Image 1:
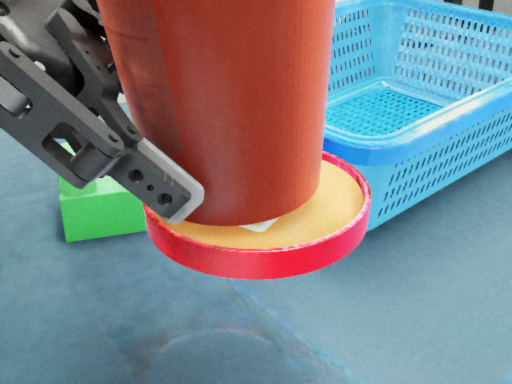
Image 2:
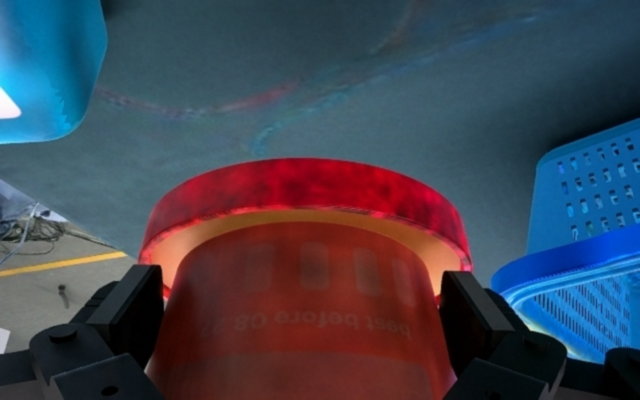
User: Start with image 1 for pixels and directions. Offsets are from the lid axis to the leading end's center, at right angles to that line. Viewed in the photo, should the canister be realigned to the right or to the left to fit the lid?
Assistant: Right
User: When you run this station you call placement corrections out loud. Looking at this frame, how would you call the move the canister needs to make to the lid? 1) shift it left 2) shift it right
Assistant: 2
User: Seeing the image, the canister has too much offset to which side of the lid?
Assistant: The left
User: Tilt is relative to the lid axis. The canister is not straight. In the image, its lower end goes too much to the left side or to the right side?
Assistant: right
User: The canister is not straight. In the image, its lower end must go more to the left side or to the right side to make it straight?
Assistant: left
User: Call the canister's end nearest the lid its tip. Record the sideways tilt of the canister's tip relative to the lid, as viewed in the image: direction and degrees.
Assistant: Right, 4°
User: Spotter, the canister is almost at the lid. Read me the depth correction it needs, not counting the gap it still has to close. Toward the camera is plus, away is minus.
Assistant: -1.2 mm
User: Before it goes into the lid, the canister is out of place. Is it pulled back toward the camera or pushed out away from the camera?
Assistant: Pulled back
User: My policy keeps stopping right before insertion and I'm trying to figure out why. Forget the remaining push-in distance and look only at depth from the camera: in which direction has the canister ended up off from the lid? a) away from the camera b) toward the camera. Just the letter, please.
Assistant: b
